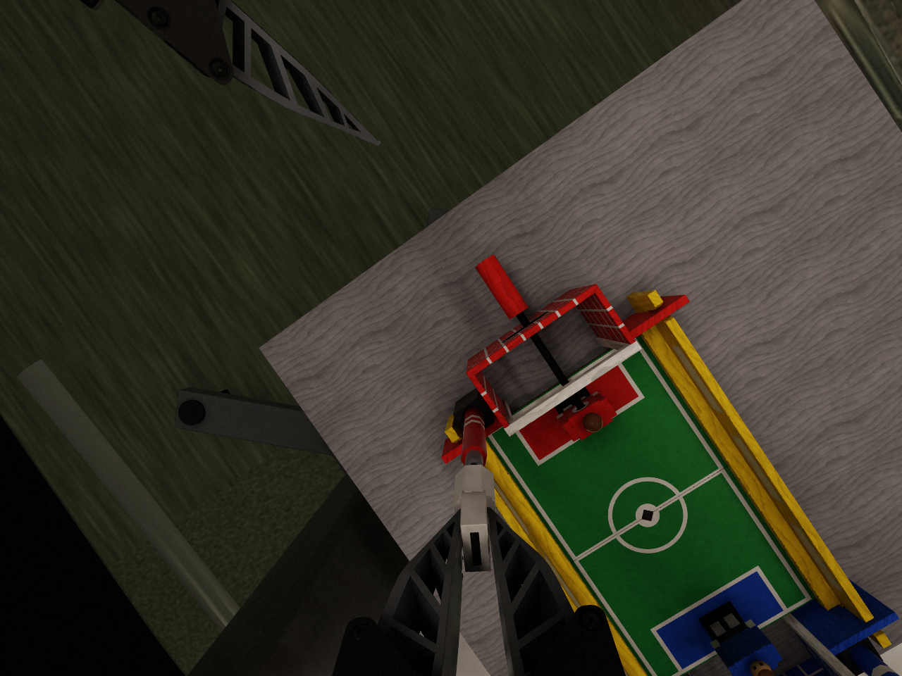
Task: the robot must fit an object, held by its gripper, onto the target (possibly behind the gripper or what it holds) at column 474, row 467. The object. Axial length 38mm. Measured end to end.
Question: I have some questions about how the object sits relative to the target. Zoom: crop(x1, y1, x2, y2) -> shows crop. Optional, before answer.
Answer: crop(420, 450, 520, 550)
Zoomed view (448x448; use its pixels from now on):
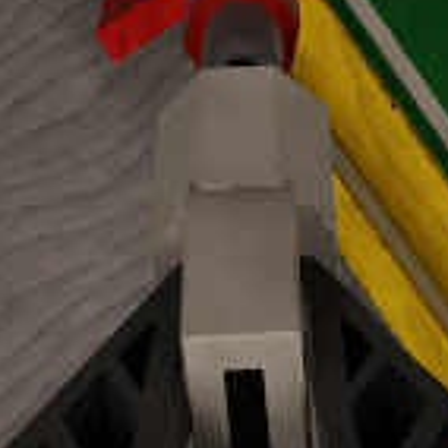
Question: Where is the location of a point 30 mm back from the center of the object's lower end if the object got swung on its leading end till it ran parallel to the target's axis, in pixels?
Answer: (245, 284)
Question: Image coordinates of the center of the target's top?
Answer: (242, 79)
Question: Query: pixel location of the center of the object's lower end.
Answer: (244, 137)
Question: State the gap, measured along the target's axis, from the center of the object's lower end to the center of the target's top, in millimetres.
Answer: 13.6 mm
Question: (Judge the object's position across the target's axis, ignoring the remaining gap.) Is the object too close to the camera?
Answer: No.
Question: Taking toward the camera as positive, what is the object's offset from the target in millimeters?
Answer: -0.7 mm
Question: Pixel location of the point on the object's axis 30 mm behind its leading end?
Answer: (249, 368)
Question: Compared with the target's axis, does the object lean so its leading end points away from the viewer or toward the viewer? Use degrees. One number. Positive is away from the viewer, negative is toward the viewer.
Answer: -14
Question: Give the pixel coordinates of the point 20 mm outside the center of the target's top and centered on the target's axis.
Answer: (242, 157)
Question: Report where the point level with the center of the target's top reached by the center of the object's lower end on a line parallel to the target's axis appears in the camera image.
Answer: (244, 86)
